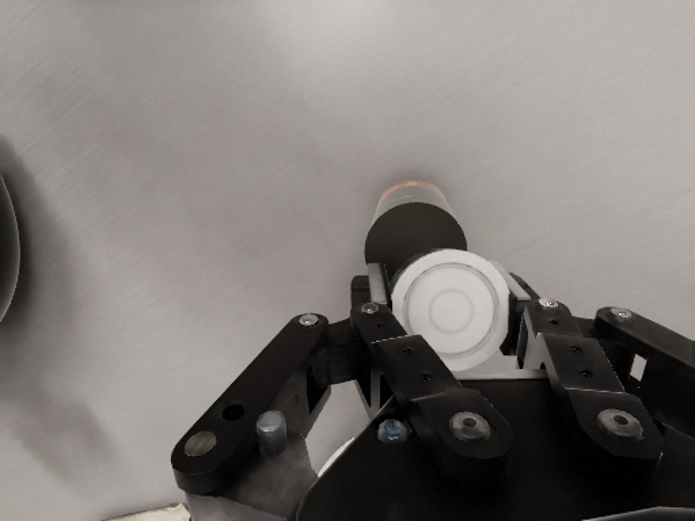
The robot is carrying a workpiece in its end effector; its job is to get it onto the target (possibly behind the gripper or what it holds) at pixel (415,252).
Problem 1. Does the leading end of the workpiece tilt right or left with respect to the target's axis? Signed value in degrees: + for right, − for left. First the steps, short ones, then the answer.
Leading end at x=441, y=304
10 mm back along its center line: x=448, y=309
If it were straight, that would be at x=443, y=316
The difference has a component of 5.9 px right
At about 3.07 px/mm, that's 5.9 / 3.07 = 1.9 mm
Its rear end leans asin(1.9 / 10) = 11° that way, so its leading end points left
Answer: -11
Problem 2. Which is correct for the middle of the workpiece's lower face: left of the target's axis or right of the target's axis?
right
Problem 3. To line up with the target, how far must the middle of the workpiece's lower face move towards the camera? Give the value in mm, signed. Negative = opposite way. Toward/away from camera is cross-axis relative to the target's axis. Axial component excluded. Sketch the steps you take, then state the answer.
Leading end at x=441, y=304, target at x=415, y=252
Gap along the axis ≈ 20.0 mm
Pushed straight on, it lands at x=437, y=284
Its miss has a component of 34.6 px away from the camera
Scale that way ≈ 2.37 px/mm
Offset = 34.6 / 2.37 = 14.6 mm
Answer: 14.6
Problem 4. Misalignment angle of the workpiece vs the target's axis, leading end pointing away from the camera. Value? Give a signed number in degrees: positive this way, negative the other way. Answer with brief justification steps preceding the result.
Leading end at x=441, y=304
10 mm back along its center line: x=448, y=309
If it were straight, that would be at x=443, y=316
The difference has a component of 5.8 px towards the camera
At about 2.74 px/mm, that's 5.8 / 2.74 = 2.1 mm
Its rear end leans asin(2.1 / 10) = 12° that way, so its leading end points away from the camera
Answer: 12
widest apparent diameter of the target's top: 103 px
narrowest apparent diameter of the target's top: 96 px
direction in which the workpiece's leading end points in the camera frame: [-0.02, -0.07, 1.00]
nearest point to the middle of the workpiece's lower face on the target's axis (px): x=416, y=269
